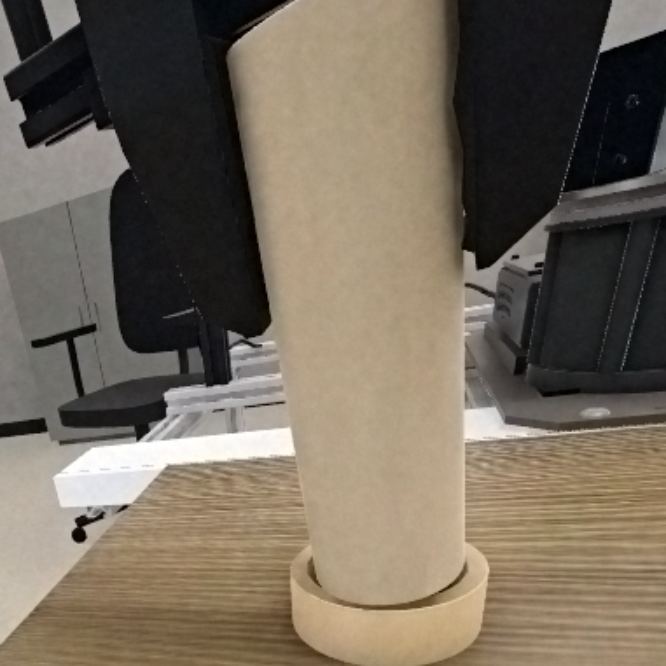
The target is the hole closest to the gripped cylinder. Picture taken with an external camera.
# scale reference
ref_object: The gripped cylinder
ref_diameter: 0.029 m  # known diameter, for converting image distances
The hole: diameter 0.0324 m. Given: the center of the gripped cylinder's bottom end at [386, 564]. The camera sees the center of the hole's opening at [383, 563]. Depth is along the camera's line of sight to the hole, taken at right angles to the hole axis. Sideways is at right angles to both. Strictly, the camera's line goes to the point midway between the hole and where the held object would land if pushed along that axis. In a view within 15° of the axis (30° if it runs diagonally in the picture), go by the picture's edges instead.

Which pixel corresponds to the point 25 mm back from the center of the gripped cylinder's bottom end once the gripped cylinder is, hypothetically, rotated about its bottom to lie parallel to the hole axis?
[391, 451]
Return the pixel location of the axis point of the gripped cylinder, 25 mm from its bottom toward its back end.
[376, 458]
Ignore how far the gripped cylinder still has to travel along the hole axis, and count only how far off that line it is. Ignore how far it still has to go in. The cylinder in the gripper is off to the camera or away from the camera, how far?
To the camera, 6 mm.
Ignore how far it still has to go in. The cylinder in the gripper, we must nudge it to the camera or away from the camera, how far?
Away from the camera, 6 mm.
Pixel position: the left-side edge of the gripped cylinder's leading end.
[316, 570]
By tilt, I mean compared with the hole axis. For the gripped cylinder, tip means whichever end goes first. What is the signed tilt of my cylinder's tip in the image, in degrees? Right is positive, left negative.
6°
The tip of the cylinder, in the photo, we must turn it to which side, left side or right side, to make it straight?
left
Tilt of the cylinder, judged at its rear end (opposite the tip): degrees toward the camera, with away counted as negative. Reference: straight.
7°
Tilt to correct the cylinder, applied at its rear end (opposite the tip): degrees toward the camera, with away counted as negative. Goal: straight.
-7°
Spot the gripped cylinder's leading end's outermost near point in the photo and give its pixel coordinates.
[385, 606]
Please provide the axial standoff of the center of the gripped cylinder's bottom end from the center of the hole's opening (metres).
0.003
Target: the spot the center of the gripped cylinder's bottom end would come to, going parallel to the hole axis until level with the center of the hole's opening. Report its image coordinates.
[385, 576]
